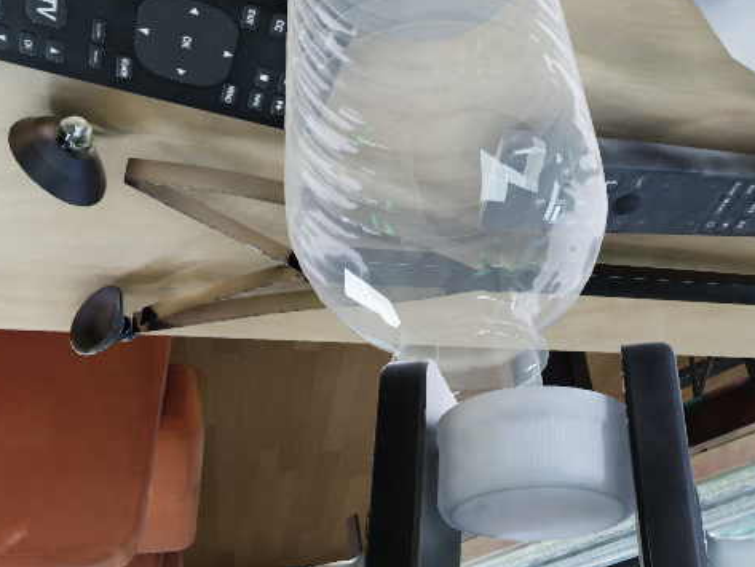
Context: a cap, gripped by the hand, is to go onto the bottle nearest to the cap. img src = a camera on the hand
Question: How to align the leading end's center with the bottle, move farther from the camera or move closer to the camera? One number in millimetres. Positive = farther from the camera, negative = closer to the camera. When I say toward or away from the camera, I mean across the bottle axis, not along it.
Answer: 17.0

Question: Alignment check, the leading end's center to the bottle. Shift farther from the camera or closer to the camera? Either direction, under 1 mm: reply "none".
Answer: farther
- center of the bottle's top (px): (470, 370)
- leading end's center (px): (537, 430)
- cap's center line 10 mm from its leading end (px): (539, 499)
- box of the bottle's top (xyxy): [389, 327, 549, 407]
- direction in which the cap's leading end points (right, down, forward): [-0.03, -0.86, 0.51]
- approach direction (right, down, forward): [-0.16, -0.84, 0.52]

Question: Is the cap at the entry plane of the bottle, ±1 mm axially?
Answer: no
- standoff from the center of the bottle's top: 20.5 mm
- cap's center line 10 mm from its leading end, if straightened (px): (548, 498)
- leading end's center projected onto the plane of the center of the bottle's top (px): (516, 309)
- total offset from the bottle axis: 19.2 mm
